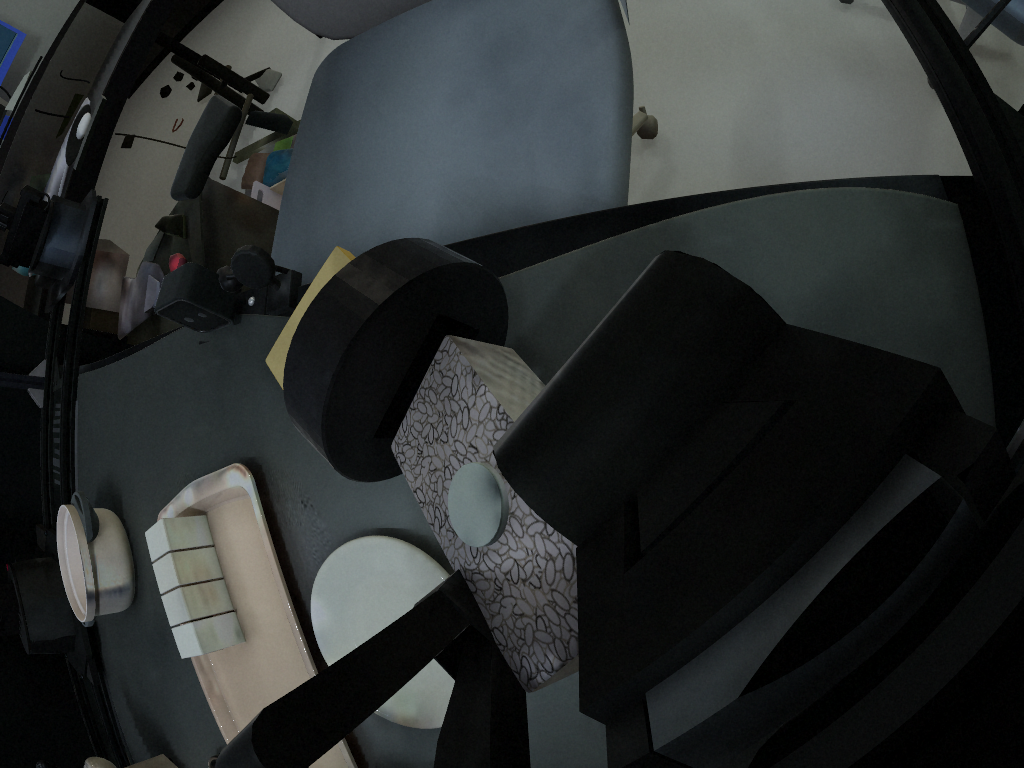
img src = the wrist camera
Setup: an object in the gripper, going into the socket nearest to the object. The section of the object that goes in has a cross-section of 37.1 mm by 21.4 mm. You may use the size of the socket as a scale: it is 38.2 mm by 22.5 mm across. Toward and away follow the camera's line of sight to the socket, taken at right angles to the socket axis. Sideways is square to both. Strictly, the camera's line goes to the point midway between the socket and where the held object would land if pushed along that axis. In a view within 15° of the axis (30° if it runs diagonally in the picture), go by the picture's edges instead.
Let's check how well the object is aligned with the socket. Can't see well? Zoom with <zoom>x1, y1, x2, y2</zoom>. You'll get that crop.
<zoom>210, 170, 720, 680</zoom>
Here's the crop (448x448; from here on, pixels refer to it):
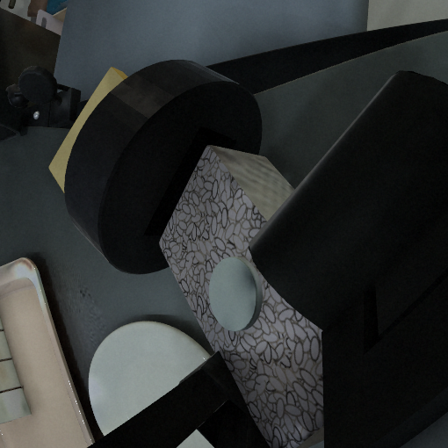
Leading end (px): (209, 199)
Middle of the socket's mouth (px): (191, 186)
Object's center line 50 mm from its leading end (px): (298, 330)
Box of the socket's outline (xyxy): [143, 125, 237, 235]
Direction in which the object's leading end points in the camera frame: [-0.49, -0.60, 0.63]
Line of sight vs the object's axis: 47.8°
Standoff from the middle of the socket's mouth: 9.9 mm
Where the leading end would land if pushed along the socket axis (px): (187, 183)
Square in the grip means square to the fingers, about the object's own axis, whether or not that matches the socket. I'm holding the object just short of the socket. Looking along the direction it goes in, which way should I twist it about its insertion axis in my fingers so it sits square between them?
Clockwise
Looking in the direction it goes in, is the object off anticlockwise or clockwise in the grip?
anticlockwise
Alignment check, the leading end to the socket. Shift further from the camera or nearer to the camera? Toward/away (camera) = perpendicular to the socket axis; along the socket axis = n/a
Further
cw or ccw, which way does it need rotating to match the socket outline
cw
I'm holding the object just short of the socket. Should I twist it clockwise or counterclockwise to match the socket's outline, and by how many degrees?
Clockwise, 11.9 degrees.
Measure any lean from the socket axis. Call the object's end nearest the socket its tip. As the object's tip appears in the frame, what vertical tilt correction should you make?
Tip tilted down
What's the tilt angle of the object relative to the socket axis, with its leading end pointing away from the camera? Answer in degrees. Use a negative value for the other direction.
15.2
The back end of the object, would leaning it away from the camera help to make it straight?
Yes
